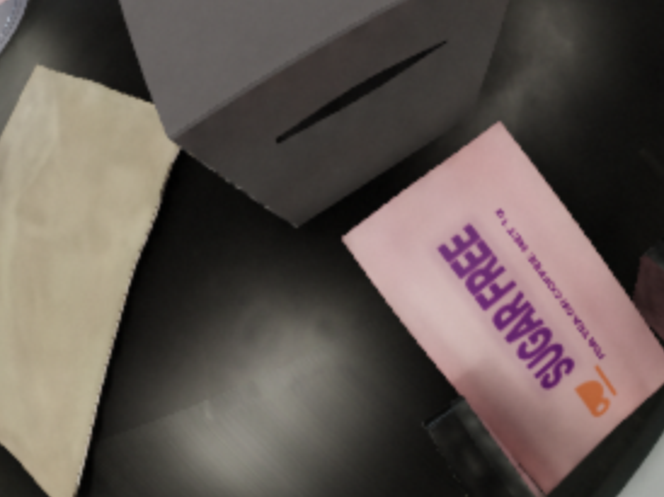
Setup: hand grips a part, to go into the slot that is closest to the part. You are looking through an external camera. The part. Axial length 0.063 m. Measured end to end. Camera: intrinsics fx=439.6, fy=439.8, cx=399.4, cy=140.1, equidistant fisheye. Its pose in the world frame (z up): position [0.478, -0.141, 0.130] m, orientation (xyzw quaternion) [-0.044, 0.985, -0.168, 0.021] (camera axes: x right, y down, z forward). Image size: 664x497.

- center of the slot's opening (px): (364, 88)
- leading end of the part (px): (423, 176)
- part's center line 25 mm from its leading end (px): (508, 291)
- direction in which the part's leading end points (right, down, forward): [-0.58, -0.79, 0.19]
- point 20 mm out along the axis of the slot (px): (426, 174)
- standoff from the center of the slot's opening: 20 mm
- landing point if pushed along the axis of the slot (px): (361, 90)
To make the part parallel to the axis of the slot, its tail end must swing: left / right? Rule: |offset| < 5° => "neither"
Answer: neither
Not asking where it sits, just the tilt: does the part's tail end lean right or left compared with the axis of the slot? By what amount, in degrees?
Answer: 0.9° right
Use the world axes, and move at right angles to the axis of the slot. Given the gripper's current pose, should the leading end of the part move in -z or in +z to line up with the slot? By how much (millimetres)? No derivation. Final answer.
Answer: 0 mm
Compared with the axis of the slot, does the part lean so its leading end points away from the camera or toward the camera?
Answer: toward
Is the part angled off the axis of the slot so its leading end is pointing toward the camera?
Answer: yes
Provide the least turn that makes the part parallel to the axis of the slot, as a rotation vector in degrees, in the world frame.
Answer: [4, 3, -2]
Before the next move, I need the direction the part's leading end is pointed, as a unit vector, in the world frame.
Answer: [0.66, -0.75, 0.10]
